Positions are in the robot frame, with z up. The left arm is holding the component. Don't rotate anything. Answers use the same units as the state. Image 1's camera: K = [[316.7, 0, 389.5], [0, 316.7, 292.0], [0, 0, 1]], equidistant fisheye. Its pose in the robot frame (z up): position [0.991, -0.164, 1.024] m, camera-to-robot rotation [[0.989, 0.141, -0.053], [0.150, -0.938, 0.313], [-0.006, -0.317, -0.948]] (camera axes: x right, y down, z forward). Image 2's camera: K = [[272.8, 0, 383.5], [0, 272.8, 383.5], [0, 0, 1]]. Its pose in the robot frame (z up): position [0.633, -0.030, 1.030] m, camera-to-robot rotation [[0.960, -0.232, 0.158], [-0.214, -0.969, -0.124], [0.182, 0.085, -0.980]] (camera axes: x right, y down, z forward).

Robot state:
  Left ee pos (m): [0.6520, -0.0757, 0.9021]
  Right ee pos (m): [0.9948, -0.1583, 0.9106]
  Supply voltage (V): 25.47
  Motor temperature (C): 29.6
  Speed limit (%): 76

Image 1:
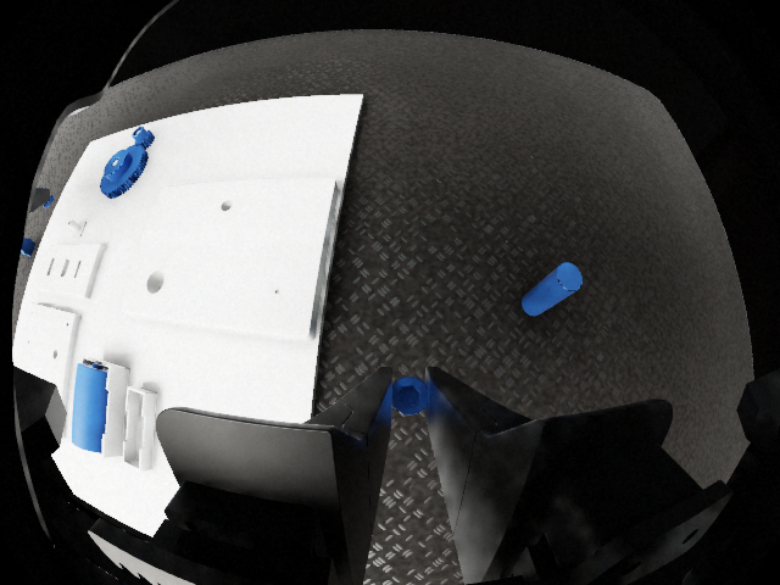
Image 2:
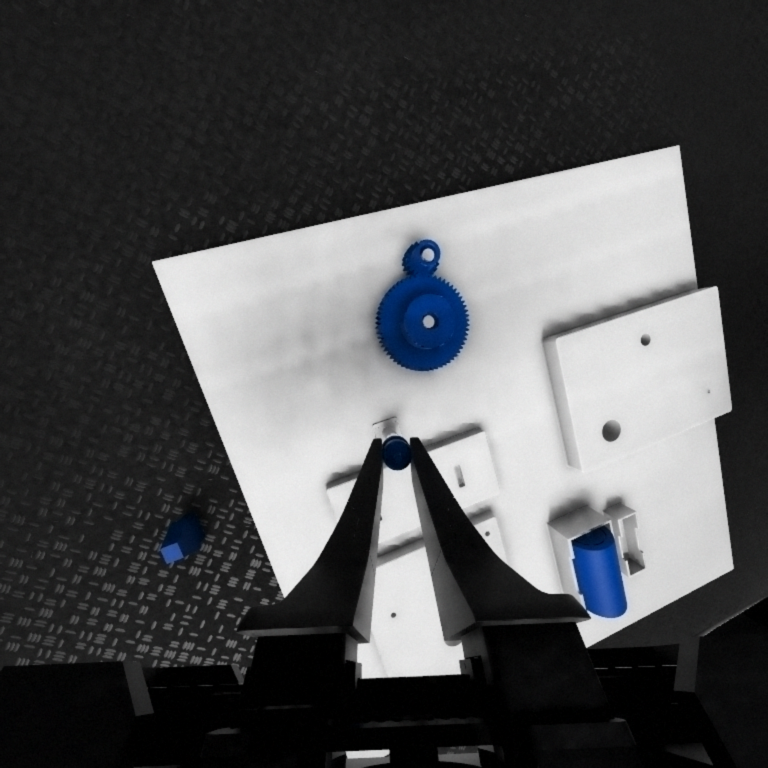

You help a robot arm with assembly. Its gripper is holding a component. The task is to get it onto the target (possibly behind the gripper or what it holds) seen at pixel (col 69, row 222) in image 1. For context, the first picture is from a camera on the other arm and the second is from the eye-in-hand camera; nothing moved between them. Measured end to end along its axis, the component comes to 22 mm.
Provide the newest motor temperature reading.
29.6 C
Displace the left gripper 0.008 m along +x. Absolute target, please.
[0.6600, -0.0757, 0.9021]
